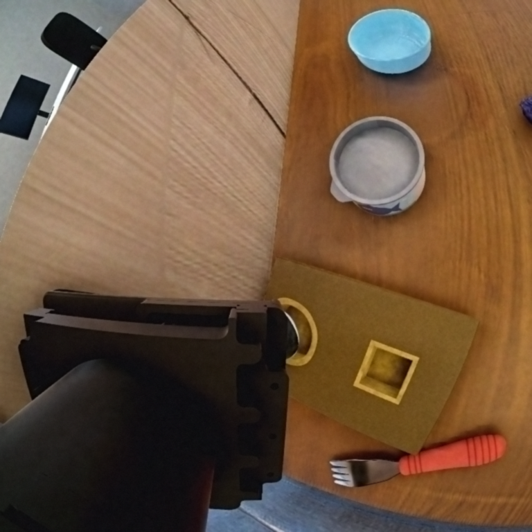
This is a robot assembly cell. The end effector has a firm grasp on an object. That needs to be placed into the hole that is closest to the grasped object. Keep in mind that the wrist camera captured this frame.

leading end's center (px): (284, 332)
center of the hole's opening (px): (289, 331)
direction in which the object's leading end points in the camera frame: [0.78, -0.04, 0.63]
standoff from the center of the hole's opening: 7.2 mm
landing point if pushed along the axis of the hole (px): (289, 331)
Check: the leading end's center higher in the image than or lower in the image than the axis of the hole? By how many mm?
higher, 0.3 mm
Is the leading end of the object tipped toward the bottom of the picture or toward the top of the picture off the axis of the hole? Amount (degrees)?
up, 2.4°
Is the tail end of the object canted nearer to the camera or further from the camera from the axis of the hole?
further
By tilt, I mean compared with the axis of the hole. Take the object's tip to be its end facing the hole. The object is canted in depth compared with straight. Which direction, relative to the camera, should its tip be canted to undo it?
Away from the camera
